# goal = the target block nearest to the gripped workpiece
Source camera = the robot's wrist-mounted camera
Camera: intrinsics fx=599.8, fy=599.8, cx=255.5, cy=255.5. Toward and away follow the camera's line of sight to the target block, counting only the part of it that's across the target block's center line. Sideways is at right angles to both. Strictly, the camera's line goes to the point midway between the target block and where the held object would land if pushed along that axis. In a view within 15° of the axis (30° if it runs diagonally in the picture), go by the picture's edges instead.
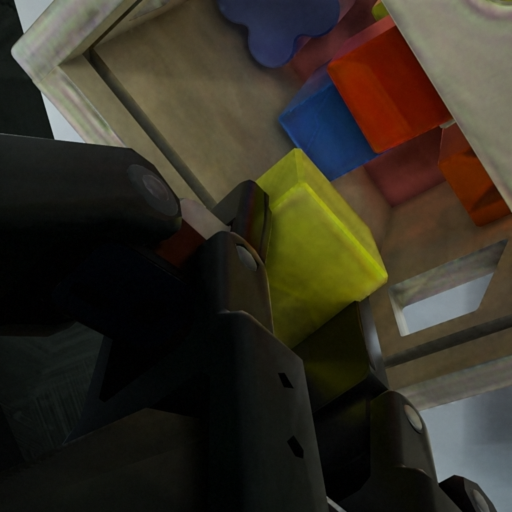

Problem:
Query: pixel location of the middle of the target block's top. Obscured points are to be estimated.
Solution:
(334, 133)
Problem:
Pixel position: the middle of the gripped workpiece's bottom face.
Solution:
(290, 225)
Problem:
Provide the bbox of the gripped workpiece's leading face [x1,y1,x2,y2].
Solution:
[208, 144, 372, 297]
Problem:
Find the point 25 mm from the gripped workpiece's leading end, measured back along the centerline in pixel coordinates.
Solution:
(293, 268)
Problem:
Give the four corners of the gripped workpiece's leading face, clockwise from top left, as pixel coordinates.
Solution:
(208, 219), (297, 144), (372, 231), (284, 297)
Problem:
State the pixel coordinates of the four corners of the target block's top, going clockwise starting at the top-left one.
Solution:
(275, 118), (348, 72), (396, 147), (322, 187)
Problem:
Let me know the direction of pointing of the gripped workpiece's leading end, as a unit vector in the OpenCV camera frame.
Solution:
[0.03, -0.43, 0.90]
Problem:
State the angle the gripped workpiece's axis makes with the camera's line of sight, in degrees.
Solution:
22 deg
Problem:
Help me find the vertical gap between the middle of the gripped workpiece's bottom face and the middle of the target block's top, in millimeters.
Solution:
59.7 mm
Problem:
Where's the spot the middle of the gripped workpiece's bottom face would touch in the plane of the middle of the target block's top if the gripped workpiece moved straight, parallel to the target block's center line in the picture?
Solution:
(335, 138)
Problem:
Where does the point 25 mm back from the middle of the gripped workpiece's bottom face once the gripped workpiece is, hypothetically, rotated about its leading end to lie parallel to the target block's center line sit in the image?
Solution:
(263, 279)
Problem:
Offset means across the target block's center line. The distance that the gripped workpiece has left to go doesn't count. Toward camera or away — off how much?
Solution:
1.8 mm away from the camera.
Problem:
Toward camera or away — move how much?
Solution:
1.8 mm toward the camera.
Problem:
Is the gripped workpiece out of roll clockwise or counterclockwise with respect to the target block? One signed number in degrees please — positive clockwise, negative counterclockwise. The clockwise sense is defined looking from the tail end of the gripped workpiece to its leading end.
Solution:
-5
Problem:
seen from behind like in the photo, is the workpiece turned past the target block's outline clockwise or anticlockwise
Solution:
anticlockwise
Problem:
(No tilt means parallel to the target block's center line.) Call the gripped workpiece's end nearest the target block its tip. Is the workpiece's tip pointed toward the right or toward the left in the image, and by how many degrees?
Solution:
Toward the left, 11°
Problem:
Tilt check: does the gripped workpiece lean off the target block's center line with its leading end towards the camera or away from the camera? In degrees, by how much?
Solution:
away, 14 deg
